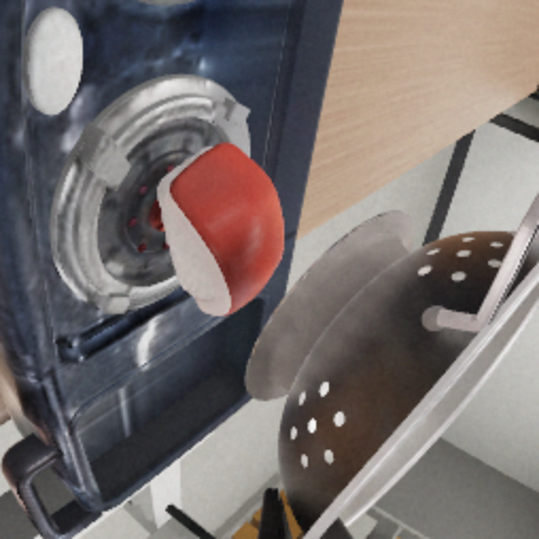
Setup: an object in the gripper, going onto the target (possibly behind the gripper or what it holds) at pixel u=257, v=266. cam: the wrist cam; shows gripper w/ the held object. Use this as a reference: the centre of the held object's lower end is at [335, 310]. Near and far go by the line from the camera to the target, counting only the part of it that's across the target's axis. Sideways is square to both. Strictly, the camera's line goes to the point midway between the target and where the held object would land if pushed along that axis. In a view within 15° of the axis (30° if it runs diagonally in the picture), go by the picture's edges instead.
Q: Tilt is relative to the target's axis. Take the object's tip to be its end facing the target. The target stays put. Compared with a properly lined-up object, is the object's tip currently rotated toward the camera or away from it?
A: The tip is rotated 2° away from the camera.

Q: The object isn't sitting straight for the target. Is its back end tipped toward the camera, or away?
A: Toward

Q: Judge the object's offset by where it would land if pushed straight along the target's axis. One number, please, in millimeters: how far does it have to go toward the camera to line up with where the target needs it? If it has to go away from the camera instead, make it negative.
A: -8 mm

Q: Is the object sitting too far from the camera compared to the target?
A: No

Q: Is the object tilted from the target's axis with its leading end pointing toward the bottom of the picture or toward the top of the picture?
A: Up
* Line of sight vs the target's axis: 62°
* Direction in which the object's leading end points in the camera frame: [-0.70, -0.55, 0.46]
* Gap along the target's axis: 30 mm
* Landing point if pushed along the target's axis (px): [247, 257]
